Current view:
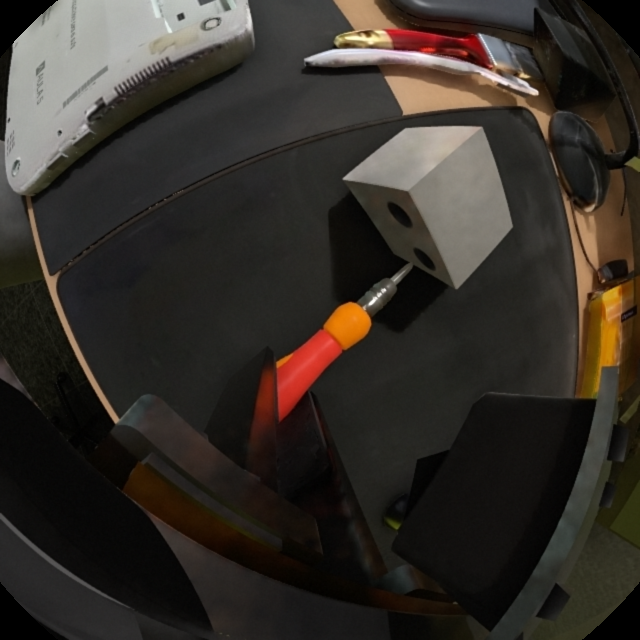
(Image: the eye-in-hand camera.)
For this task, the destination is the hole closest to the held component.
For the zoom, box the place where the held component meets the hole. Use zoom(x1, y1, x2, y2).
zoom(330, 200, 450, 320)
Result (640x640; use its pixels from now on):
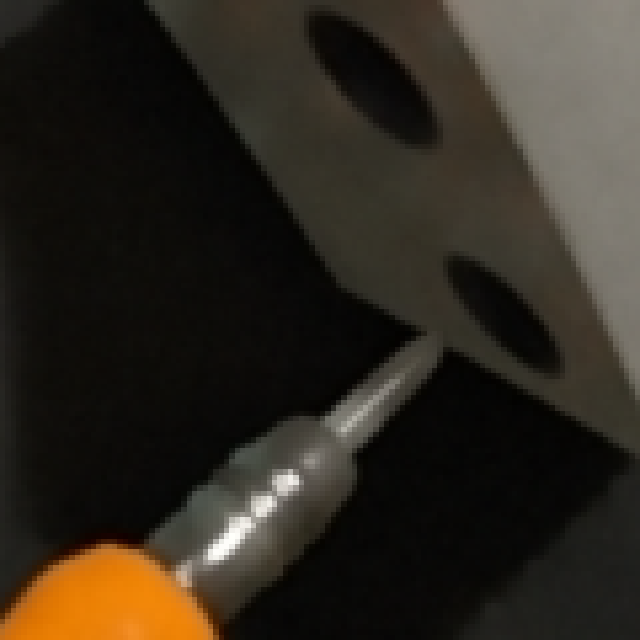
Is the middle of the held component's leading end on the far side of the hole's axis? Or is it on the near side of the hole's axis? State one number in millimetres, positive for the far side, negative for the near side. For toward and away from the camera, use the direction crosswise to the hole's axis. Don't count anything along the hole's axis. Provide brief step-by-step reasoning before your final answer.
Leading end at (444, 333), hole at (503, 316)
Gap along the axis ≈ 5.8 mm
Pushed straight in, it lands at (488, 290)
Its miss has a component of 7.3 px to the near side
Scale that way ≈ 3.52 px/mm
Offset = 7.3 / 3.52 = 2.1 mm
Final answer: -2.1
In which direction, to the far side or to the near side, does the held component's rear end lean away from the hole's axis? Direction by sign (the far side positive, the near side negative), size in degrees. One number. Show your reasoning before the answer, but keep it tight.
If it were straight, the held component would be seen about 73° from end-on
It's seen about 61° from end-on
Its rear end leans 73 - 61 = 12° to the near side, so its leading end points to the far side
Final answer: -12
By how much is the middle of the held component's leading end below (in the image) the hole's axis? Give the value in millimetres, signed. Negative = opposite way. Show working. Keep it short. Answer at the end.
Leading end at (444, 333), hole at (503, 316)
Gap along the axis ≈ 5.8 mm
Pushed straight in, it lands at (488, 290)
Its miss has a component of 29.3 px toward the top of the picture
Scale that way ≈ 11.27 px/mm
Offset = 29.3 / 11.27 = 2.6 mm
Final answer: -2.6
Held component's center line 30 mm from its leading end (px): (212, 557)
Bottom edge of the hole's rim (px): (556, 372)
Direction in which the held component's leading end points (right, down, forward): [0.73, -0.67, 0.13]
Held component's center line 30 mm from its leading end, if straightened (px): (202, 567)
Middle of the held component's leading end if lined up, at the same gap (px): (460, 359)
